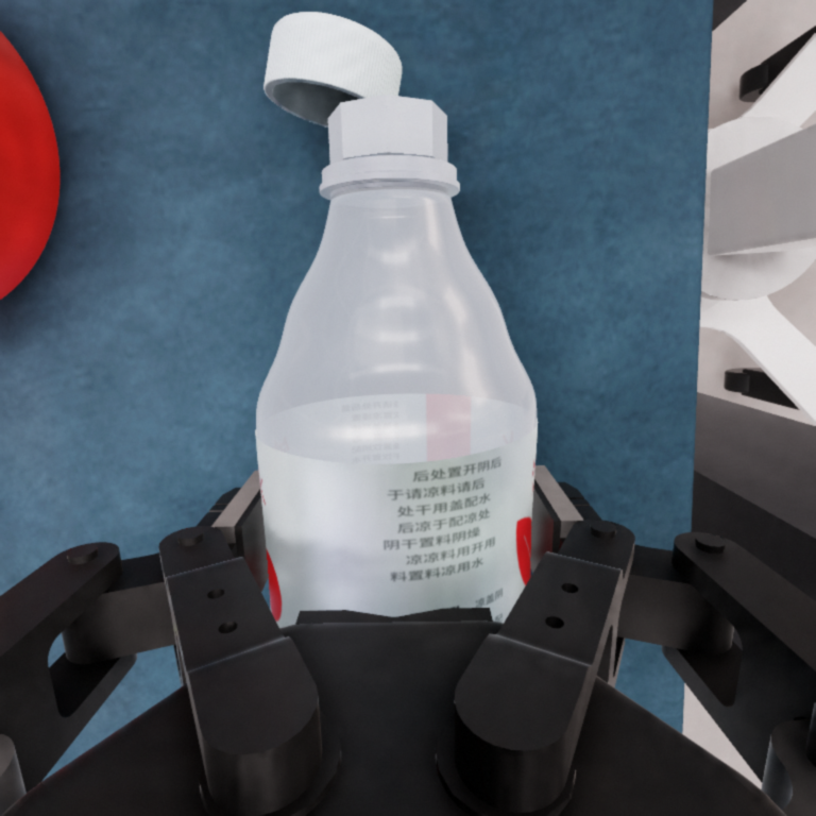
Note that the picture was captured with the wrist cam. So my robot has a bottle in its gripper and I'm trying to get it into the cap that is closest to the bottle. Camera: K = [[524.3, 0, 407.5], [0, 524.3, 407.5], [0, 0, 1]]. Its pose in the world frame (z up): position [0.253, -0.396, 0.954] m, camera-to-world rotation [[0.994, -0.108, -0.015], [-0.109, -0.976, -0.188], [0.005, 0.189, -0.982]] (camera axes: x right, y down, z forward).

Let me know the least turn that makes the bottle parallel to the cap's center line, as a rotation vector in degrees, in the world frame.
[-1, 0, -13]

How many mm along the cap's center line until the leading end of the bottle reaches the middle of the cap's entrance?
3.0 mm

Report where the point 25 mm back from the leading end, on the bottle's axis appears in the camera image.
[391, 234]

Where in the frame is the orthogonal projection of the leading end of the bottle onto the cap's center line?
[327, 121]

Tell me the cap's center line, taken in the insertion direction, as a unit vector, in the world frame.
[0.30, 0.95, 0.00]

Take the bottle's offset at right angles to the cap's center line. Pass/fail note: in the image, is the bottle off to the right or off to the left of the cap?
Off to the right

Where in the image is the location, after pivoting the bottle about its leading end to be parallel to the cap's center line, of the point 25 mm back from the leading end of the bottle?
[367, 231]

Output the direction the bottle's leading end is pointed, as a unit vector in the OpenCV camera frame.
[-0.02, -0.98, -0.21]

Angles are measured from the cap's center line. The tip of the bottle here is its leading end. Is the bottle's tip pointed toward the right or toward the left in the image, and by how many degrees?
Toward the left, 13°

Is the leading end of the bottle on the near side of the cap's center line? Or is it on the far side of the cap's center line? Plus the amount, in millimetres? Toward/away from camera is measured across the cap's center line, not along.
Near side, 15.2 mm

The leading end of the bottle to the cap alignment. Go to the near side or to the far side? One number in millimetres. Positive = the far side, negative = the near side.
15.2

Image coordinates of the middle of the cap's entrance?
[330, 108]

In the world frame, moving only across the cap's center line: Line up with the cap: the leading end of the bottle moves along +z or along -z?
-z

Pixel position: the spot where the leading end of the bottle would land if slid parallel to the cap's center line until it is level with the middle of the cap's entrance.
[390, 102]

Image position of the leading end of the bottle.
[387, 116]

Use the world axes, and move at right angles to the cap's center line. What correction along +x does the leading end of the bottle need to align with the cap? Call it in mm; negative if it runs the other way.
-14.7

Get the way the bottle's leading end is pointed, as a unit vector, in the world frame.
[0.09, 1.00, 0.02]
